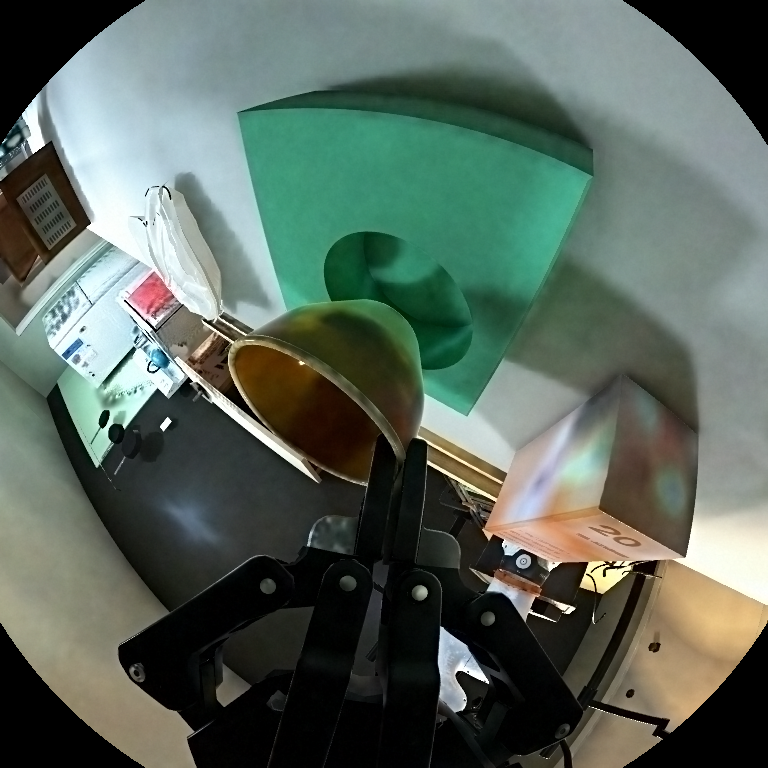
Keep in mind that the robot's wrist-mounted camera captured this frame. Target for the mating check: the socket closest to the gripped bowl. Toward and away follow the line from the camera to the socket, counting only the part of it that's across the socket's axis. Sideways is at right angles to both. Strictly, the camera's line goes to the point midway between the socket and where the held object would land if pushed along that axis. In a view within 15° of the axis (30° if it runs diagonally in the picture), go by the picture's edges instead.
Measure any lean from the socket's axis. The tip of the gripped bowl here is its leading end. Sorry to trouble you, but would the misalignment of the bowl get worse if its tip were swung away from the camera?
Yes
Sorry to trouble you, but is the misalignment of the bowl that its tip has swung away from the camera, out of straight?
Yes
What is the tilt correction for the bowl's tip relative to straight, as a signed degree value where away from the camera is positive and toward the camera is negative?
-9°
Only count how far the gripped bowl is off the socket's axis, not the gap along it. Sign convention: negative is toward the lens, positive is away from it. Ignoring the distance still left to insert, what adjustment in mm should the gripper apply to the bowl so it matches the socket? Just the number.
-15.3
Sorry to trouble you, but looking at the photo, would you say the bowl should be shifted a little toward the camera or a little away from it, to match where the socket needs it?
toward
